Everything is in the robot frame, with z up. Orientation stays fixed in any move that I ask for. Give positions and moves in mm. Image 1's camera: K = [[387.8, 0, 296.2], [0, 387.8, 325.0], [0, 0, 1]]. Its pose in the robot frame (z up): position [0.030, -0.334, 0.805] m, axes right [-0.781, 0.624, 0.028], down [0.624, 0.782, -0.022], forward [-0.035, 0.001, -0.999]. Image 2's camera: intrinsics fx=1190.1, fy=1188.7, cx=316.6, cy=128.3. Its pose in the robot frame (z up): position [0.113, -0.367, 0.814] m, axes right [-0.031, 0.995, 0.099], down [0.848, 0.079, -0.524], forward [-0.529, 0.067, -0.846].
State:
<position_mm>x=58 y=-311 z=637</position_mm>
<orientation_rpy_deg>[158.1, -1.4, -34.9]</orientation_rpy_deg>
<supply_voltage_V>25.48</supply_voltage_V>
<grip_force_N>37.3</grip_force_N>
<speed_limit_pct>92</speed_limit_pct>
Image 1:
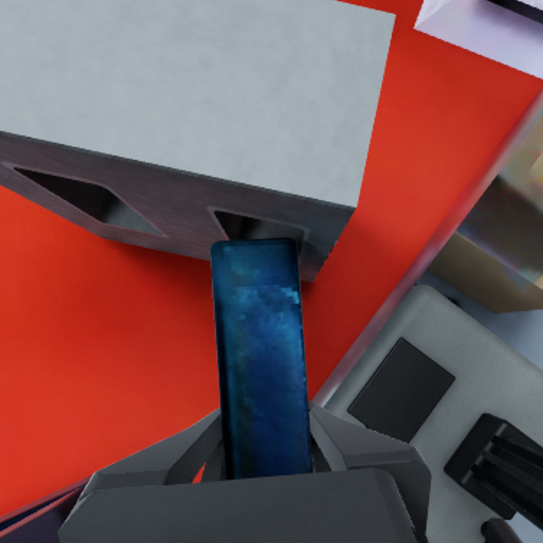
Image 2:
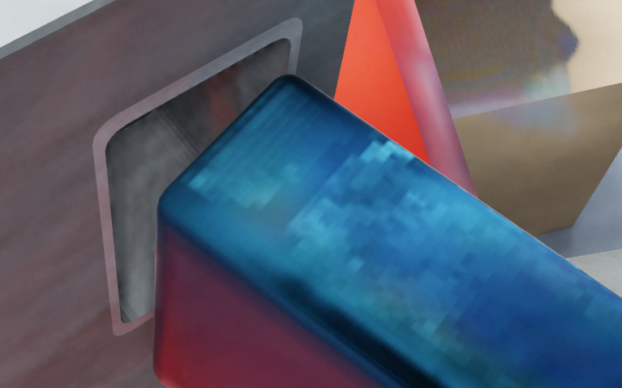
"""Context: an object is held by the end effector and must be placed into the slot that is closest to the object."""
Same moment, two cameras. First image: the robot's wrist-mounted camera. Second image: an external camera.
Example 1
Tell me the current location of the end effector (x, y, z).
x=58 y=-311 z=637

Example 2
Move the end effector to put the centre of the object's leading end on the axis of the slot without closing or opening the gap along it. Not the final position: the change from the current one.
x=-1 y=1 z=2
